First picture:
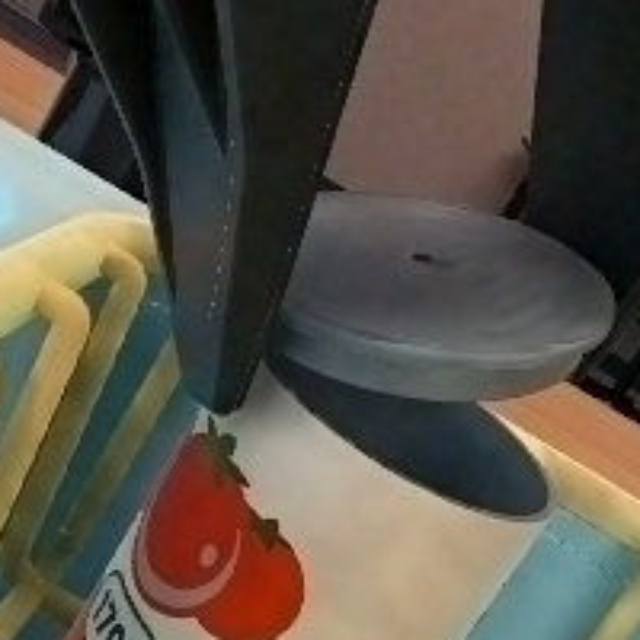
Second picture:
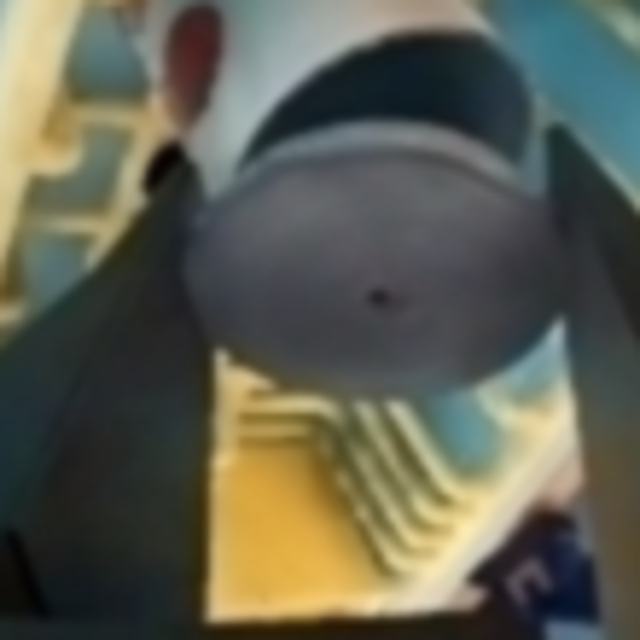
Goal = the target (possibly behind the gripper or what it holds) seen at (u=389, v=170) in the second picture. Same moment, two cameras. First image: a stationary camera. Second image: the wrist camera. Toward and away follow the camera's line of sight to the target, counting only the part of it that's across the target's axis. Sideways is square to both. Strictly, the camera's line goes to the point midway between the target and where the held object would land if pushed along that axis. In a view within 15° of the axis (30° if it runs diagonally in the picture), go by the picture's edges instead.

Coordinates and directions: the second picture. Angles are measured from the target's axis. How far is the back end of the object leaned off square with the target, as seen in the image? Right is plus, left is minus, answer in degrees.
-22°
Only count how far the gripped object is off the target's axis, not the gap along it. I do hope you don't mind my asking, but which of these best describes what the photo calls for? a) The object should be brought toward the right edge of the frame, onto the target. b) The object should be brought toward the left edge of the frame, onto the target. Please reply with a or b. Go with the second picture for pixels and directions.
a
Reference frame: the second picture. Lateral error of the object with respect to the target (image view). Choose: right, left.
Left
